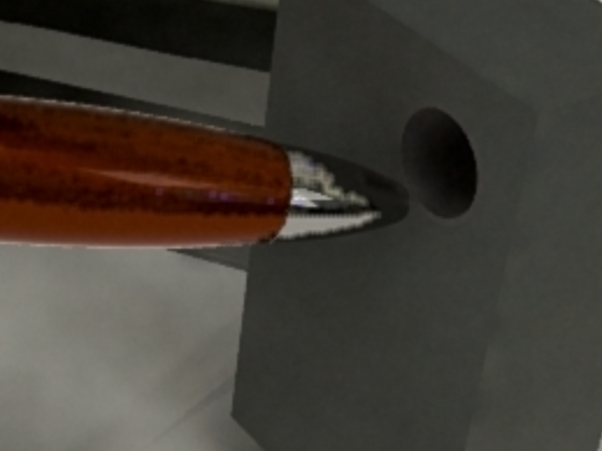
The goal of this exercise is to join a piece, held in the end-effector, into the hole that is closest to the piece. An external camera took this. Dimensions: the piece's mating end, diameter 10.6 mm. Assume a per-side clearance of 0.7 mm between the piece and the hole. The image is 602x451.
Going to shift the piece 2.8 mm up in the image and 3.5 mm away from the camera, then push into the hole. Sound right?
No. That move goes the wrong way. Swing the piece's rear end 20° down in the image and 5° towards the camera, pivoting on its leading end. Move the piece 2.8 mm up in the image and 3.5 mm towards the camera. Then slide it straight in.
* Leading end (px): [403, 203]
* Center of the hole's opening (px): [438, 163]
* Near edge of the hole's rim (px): [473, 151]
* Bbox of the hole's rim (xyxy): [401, 107, 477, 218]
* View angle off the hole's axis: 51°
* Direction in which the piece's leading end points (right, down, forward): [0.87, 0.09, 0.49]
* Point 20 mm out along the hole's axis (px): [281, 213]
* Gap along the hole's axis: 3.3 mm
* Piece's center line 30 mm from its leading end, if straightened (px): [152, 286]
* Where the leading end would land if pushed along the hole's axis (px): [427, 195]
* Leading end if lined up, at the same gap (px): [414, 171]
